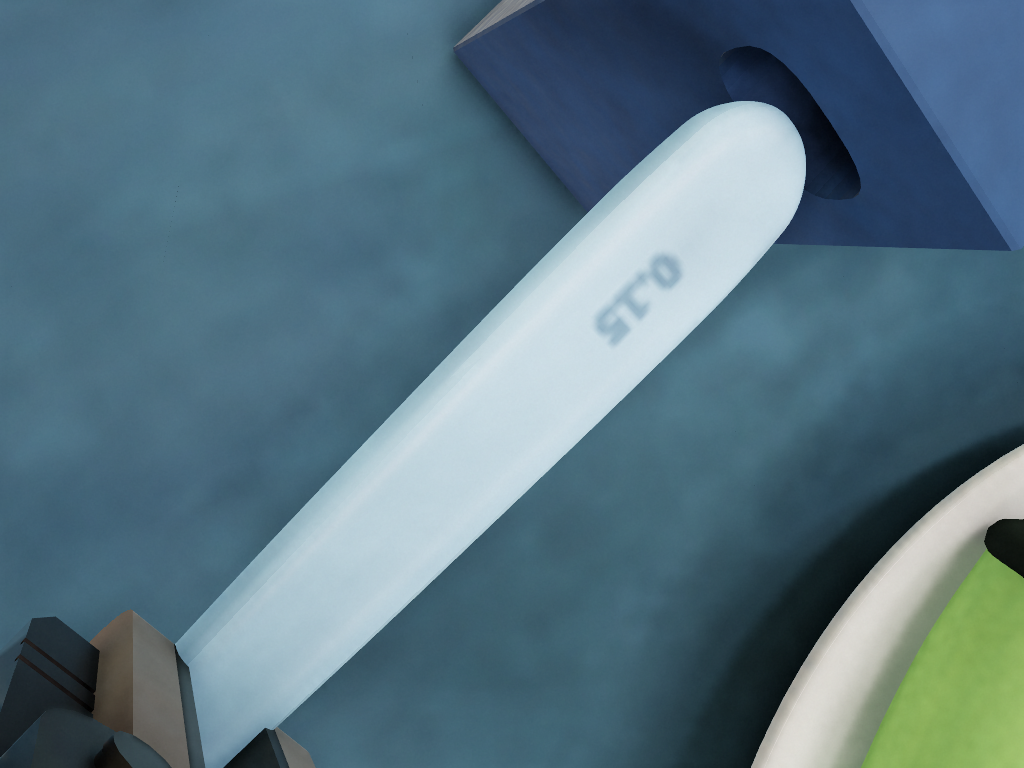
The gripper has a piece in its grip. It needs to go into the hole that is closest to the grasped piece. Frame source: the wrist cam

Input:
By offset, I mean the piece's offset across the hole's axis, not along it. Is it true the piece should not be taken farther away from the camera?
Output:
No

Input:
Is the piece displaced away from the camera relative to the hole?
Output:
No

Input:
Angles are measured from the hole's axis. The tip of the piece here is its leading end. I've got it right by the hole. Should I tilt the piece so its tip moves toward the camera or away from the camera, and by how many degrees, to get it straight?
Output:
Tip away from the camera, 6.6°

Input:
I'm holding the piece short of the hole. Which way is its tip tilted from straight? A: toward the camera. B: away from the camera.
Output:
A

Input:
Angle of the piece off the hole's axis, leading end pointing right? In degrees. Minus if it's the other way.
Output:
3.1

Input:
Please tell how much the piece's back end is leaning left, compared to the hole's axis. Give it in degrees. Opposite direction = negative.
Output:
3.1

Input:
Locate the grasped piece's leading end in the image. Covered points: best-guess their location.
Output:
(790, 123)

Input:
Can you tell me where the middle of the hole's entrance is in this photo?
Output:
(789, 126)

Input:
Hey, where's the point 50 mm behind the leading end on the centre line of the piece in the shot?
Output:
(414, 478)

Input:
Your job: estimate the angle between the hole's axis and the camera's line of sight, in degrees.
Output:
61.3°

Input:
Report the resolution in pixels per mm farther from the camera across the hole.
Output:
5.1

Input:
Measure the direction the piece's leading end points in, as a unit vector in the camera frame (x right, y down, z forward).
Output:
[0.73, -0.69, 0.02]

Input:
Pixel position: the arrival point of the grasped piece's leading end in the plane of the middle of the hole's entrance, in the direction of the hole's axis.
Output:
(800, 113)

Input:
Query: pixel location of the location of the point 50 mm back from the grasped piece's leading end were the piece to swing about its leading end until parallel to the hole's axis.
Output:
(431, 501)

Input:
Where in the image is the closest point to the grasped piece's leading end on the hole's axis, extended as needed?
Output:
(779, 136)
